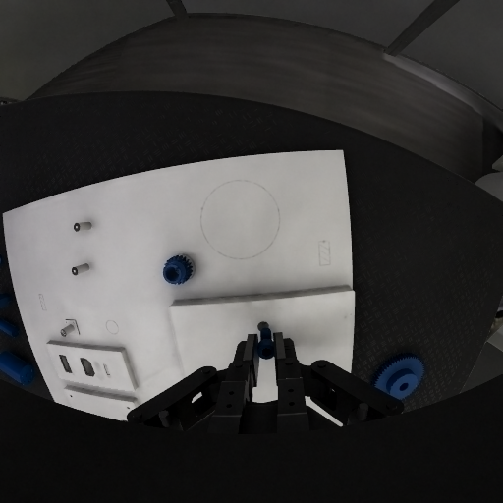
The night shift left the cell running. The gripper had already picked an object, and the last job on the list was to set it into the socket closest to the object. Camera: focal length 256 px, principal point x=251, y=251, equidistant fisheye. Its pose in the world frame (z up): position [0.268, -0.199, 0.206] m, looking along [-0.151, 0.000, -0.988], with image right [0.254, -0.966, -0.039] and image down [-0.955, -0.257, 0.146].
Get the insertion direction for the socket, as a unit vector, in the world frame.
[0.00, 0.00, -1.00]

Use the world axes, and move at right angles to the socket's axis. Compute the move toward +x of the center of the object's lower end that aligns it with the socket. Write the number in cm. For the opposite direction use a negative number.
+0.34

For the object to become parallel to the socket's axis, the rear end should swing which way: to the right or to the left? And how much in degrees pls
0 deg

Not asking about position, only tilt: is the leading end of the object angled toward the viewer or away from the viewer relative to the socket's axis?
toward

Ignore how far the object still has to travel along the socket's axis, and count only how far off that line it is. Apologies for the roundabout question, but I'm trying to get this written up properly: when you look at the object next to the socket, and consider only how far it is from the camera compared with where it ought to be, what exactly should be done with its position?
Move it closer to the camera

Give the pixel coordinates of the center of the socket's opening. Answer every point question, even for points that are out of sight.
x=263, y=326

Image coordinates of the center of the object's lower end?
x=265, y=331

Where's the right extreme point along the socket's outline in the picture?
x=269, y=326

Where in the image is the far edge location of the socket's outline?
x=263, y=332

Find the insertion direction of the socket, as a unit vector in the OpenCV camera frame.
[0.04, -0.15, 0.99]

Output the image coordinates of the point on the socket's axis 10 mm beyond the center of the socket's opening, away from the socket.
x=263, y=332

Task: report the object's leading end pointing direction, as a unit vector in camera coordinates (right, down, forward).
[0.03, -0.22, 0.97]

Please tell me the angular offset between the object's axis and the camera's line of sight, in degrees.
31 deg

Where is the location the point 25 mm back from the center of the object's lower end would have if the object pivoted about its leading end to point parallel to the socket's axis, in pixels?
x=266, y=347

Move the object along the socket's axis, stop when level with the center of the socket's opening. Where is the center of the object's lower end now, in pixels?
x=265, y=331
